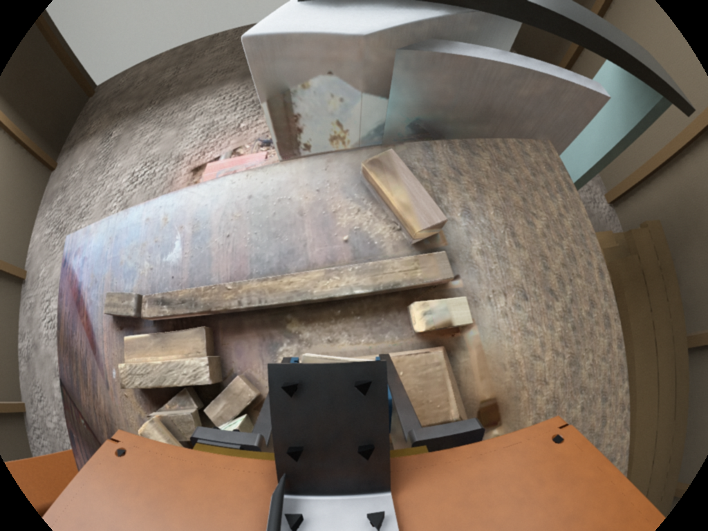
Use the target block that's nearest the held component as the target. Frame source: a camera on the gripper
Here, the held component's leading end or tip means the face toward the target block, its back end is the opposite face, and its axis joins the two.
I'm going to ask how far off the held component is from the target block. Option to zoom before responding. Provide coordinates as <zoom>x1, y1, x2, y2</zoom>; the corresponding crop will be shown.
<zoom>160, 131, 560, 531</zoom>
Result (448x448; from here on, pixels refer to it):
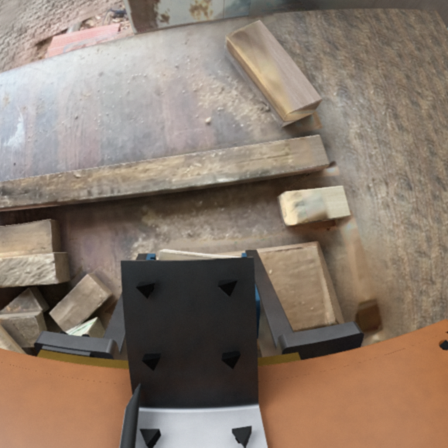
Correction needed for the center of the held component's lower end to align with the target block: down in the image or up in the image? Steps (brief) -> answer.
Leading end at [200, 274], target block at [238, 301]
Gap along the axis ≈ 16.5 mm
Pushed straight on, it lands at [201, 272]
Its miss has a component of 29.5 px up in the image
Scale that way ≈ 1.6 px/mm
Offset = 29.5 / 1.6 = 18.4 mm
=> down
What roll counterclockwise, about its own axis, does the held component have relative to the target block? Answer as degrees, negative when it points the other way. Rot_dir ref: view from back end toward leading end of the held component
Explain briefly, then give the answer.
Across its leading end, its midline runs from [161, 270] to [239, 278]
Matched to the target block, that would run from [161, 277] to [239, 270]
So it's rolled about 11° clockwise
=> -11
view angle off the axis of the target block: 12 degrees
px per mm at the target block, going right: 1.7
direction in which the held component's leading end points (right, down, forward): [-0.03, 0.28, 0.96]
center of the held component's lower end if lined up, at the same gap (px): [241, 306]
